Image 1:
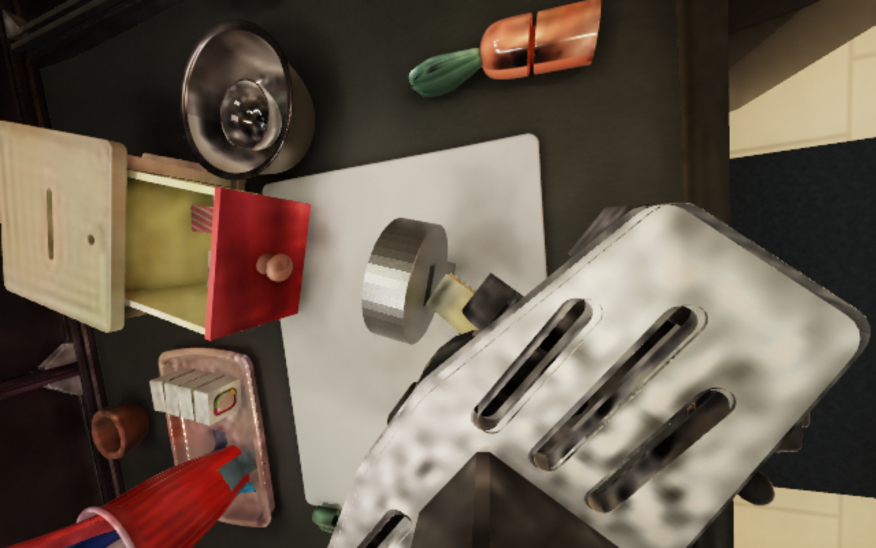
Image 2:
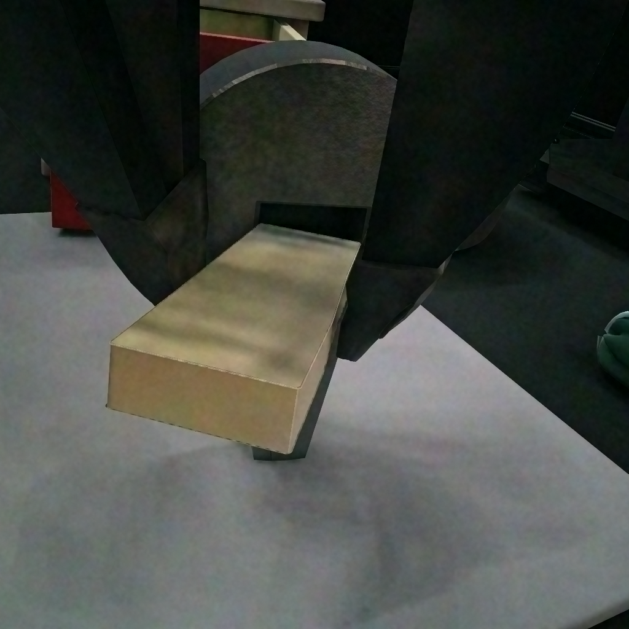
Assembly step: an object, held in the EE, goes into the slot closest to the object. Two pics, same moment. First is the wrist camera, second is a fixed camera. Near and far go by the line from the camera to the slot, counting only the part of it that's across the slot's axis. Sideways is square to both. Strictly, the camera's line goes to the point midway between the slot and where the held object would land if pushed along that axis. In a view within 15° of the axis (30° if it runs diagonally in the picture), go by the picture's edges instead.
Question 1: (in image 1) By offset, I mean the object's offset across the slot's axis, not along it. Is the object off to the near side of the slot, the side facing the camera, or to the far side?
far
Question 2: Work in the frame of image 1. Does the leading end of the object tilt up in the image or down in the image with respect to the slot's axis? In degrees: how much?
Up, 24°
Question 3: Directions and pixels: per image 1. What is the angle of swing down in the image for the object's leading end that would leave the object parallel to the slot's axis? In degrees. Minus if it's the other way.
24
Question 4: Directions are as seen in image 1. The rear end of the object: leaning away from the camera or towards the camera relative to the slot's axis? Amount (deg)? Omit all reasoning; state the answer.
Towards, 2°
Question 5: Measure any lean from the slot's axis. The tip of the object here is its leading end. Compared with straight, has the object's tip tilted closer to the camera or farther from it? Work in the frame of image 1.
Farther from the camera.
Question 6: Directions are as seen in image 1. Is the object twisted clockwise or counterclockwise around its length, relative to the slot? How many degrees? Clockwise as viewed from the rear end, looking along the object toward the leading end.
Clockwise, 2°
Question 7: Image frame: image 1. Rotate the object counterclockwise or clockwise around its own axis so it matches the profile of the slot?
Counterclockwise
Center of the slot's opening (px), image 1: (429, 285)
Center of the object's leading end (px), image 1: (438, 288)
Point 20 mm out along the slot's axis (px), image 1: (459, 292)
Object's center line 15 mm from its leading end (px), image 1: (456, 302)
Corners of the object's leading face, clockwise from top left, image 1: (445, 273), (451, 272), (431, 301), (425, 303)
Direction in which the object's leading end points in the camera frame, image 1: [-0.76, -0.59, 0.28]
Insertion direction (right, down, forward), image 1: [-0.94, -0.22, 0.25]
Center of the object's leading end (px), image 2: (307, 252)
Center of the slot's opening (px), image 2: (311, 227)
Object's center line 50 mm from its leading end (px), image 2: (251, 324)
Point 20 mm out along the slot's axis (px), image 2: (329, 263)
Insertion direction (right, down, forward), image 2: [-0.20, -0.49, 0.85]
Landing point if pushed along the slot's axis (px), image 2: (303, 243)
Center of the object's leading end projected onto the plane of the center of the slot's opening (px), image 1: (431, 286)
